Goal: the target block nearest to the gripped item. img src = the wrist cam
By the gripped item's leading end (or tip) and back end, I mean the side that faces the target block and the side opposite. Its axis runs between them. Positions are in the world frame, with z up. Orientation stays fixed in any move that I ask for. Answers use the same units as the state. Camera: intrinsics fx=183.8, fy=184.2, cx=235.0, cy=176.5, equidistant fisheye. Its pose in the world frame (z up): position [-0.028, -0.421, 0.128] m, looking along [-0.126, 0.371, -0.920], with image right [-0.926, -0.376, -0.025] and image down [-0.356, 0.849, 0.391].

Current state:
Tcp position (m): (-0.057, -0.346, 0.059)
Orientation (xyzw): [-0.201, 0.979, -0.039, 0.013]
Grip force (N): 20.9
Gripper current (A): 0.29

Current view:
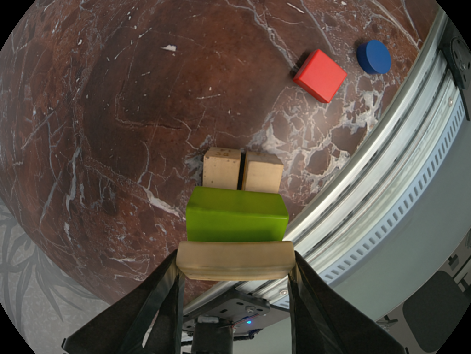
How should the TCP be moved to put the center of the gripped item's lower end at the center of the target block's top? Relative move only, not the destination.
(0.003, -0.006, -0.009)
